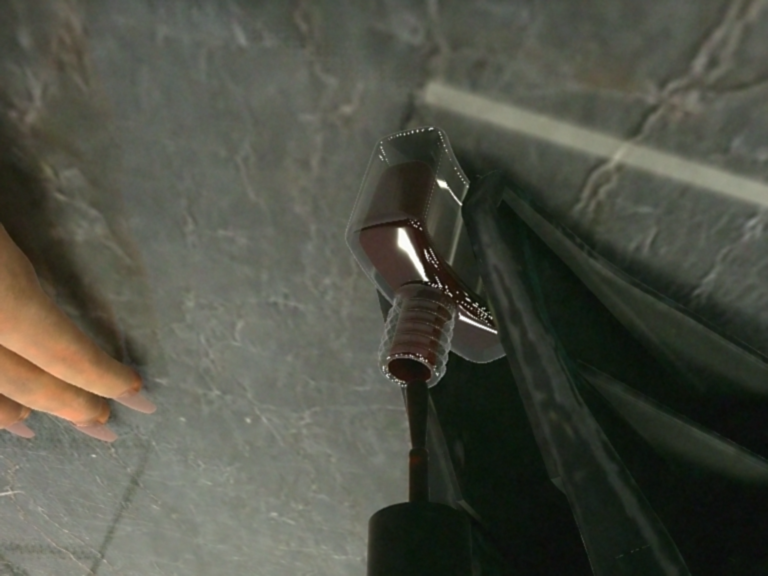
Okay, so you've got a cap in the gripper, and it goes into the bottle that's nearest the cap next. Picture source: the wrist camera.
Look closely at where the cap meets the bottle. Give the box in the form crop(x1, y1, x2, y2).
crop(270, 310, 480, 520)
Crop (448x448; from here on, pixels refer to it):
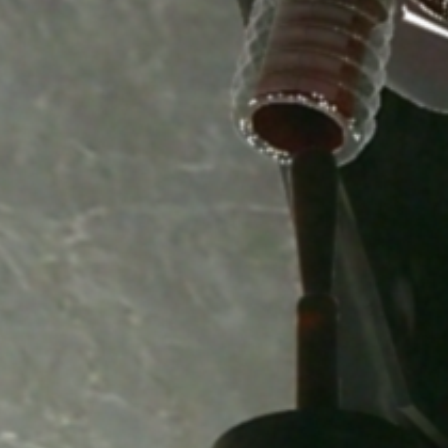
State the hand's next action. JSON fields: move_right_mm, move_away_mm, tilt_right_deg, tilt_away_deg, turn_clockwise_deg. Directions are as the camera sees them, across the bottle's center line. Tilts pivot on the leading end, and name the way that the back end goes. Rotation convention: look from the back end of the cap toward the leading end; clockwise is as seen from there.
{"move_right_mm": -1.8, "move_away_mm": 0.6, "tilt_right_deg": -12, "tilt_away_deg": 3, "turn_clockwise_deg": 0}
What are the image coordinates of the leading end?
(314, 155)
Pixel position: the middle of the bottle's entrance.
(297, 130)
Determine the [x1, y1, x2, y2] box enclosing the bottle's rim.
[252, 103, 342, 156]
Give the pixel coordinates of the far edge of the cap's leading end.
(310, 169)
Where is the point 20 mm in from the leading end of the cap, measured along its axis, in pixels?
(315, 391)
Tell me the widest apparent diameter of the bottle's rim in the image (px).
93 px
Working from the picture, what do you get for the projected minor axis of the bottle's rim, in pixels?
49 px
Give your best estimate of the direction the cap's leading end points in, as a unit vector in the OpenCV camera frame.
[0.02, -0.76, 0.65]
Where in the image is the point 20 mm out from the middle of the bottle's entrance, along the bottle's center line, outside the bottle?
(236, 356)
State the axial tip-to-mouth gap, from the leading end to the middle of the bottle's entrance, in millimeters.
2 mm
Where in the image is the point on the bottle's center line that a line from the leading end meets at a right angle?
(290, 153)
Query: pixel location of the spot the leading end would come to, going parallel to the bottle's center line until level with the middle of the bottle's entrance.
(320, 132)
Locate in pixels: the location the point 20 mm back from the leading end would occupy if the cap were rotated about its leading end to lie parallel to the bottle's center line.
(254, 387)
